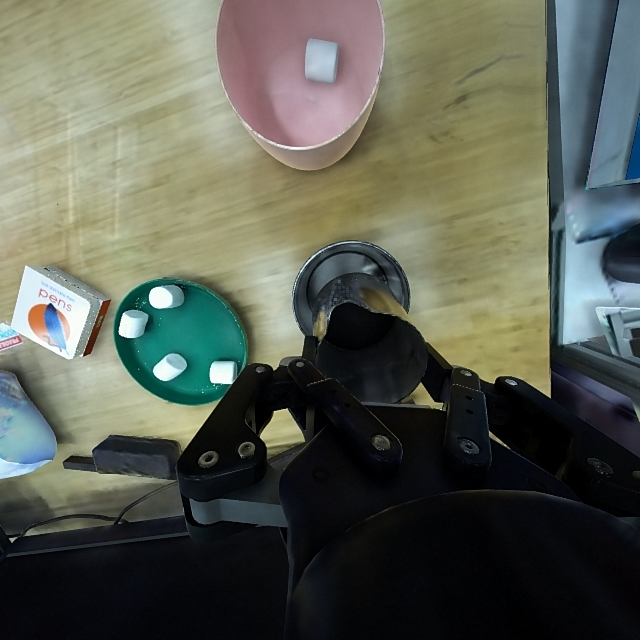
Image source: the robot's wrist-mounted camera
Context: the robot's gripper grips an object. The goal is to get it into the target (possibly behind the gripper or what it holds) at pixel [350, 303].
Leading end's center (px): (354, 314)
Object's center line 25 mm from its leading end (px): (357, 325)
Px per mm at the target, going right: 1.0
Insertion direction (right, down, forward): [0.06, -0.27, 0.96]
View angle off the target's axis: 12°
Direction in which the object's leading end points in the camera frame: [0.02, -0.38, 0.92]
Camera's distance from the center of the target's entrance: 23.0 cm
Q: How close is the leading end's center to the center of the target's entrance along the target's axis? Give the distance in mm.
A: Unclear when looking along the axis: roughly 0 to 18 mm. A side view would settle it.
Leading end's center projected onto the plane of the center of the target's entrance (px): (353, 312)
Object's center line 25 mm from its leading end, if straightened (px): (356, 322)
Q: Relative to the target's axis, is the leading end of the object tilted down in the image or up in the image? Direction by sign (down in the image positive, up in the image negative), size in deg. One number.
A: -6
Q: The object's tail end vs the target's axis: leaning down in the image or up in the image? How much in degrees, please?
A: 6° down
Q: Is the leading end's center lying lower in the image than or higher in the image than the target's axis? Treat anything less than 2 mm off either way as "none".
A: Lower
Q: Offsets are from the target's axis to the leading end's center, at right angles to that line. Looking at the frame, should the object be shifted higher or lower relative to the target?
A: Higher
